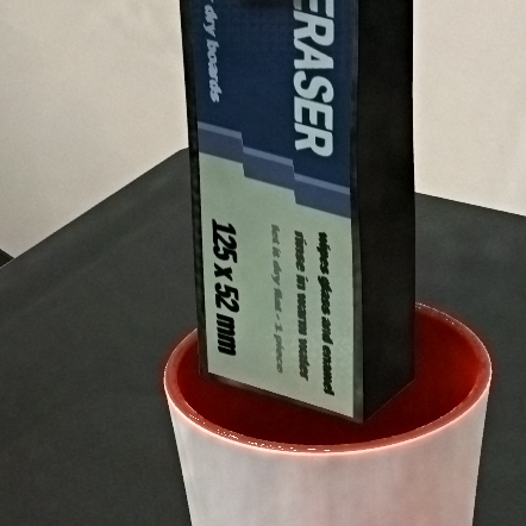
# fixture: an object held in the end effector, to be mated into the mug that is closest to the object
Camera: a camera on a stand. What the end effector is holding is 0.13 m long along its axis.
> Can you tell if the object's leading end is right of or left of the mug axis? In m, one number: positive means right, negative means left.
-0.006

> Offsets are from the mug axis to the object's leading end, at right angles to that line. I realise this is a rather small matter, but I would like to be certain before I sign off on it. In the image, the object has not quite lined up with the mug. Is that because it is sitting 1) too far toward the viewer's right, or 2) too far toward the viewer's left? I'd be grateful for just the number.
2

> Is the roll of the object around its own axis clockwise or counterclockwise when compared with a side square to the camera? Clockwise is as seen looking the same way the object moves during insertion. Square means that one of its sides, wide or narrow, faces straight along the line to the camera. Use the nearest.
Clockwise

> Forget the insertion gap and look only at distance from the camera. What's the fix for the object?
Move it away from the camera.

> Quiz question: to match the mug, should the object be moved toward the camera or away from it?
Away from it

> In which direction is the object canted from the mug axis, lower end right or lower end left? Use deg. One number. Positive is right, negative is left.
0

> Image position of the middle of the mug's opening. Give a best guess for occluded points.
x=327, y=365

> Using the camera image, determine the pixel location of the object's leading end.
x=305, y=377

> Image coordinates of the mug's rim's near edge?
x=330, y=444

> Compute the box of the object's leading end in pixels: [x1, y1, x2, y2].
[193, 331, 419, 428]

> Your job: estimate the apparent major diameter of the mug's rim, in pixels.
303 px

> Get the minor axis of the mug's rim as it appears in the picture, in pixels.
148 px

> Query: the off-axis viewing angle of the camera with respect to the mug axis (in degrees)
61°

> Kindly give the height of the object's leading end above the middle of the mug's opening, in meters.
0.003 m

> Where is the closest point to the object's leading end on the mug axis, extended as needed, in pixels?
x=326, y=355

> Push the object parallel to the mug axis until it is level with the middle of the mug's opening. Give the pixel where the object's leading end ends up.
x=306, y=387

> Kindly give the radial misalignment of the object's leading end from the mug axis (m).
0.013 m
